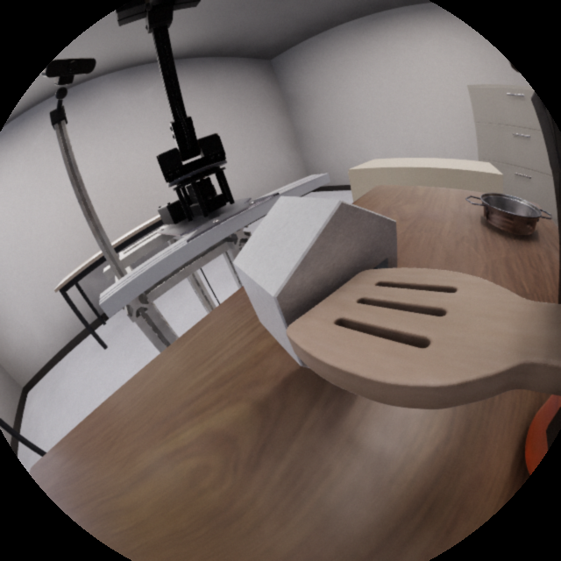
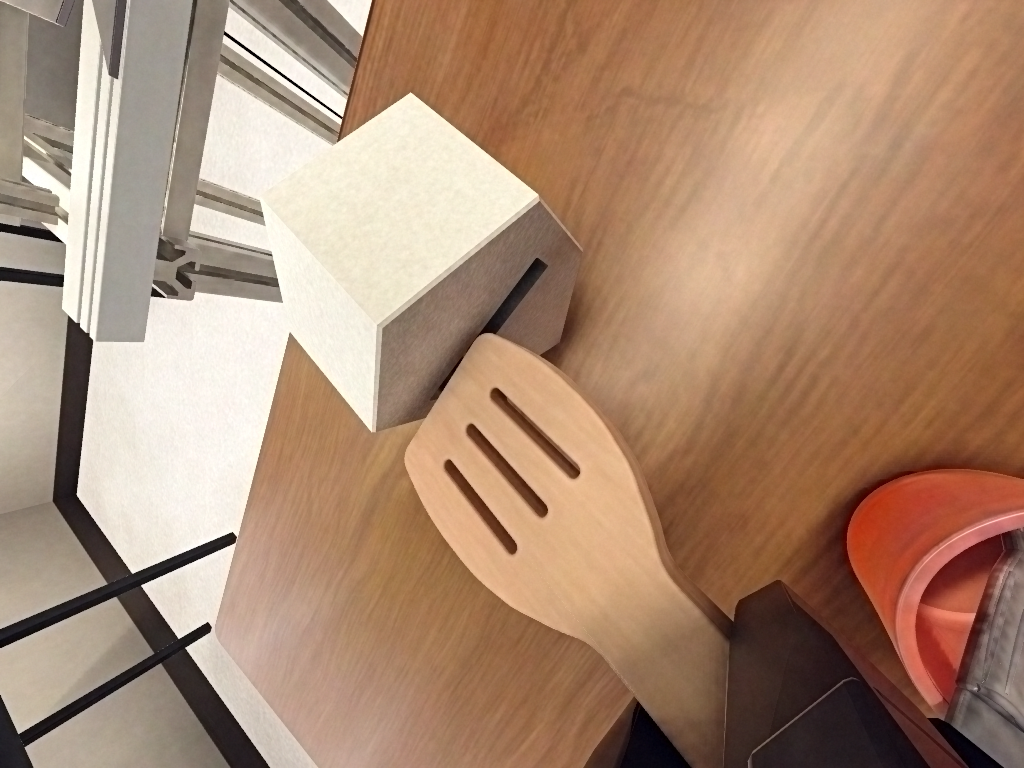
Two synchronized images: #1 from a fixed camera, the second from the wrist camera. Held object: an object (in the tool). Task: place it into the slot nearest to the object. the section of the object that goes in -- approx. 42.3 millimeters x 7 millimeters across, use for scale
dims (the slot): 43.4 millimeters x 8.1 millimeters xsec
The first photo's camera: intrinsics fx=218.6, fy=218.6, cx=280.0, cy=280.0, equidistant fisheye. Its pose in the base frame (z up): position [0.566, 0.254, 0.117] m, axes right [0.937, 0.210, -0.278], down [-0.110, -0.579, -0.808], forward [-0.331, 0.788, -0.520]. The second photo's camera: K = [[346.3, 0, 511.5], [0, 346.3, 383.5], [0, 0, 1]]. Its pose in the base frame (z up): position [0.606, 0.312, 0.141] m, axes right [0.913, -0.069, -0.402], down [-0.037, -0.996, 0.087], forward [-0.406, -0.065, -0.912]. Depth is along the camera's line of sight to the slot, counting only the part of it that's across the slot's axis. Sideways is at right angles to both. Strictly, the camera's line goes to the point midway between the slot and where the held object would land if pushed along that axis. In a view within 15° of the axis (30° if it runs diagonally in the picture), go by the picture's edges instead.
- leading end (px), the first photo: (331,304)
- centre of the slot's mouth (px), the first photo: (355,291)
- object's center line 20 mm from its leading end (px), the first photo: (387,315)
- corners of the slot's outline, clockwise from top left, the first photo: (307,316), (387,257), (388,273), (312,332)
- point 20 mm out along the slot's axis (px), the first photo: (399,314)
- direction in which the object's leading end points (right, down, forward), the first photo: [-0.52, -0.06, 0.85]
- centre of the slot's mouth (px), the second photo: (485,336)
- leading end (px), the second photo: (448,396)
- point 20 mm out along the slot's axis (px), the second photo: (543,393)
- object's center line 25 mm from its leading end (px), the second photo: (516,471)
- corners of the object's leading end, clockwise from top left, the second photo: (480,328), (498,336), (422,453), (400,454)
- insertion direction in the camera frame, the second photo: [-0.68, -0.69, 0.24]
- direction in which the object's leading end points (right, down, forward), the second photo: [-0.64, -0.59, 0.50]
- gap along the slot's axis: 0.005 m
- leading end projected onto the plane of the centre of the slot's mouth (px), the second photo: (436,382)
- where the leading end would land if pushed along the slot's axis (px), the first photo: (322,298)
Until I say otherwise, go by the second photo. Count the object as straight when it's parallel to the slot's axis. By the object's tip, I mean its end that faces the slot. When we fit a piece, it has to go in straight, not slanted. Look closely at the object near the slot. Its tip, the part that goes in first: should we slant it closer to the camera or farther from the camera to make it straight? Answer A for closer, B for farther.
A
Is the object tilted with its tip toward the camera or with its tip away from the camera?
It's tilted 16° with its tip away from the camera.
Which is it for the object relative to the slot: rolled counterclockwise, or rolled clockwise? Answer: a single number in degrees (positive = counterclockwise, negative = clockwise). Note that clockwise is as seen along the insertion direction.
-4
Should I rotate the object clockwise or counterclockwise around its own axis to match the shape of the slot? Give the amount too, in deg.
4° counterclockwise
